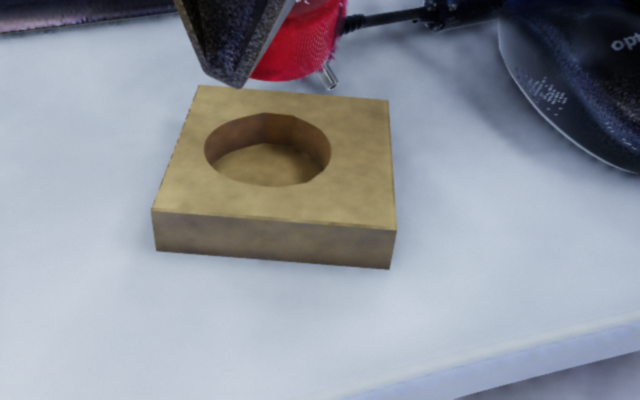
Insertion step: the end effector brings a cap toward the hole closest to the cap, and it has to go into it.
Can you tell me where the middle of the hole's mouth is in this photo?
(269, 147)
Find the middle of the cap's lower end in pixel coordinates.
(271, 42)
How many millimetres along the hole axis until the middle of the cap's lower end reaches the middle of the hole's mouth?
32 mm
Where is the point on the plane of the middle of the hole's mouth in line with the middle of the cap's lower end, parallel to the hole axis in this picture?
(269, 146)
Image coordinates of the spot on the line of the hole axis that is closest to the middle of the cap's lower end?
(271, 43)
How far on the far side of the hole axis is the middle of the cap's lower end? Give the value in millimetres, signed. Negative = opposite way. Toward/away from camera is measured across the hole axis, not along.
1
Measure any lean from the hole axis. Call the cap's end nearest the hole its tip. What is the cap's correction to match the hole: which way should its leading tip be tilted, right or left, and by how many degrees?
Right, 5 degrees
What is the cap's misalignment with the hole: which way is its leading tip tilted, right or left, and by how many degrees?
Left, 5 degrees
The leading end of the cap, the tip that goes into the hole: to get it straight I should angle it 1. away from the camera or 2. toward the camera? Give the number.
2
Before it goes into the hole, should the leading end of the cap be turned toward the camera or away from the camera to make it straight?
toward
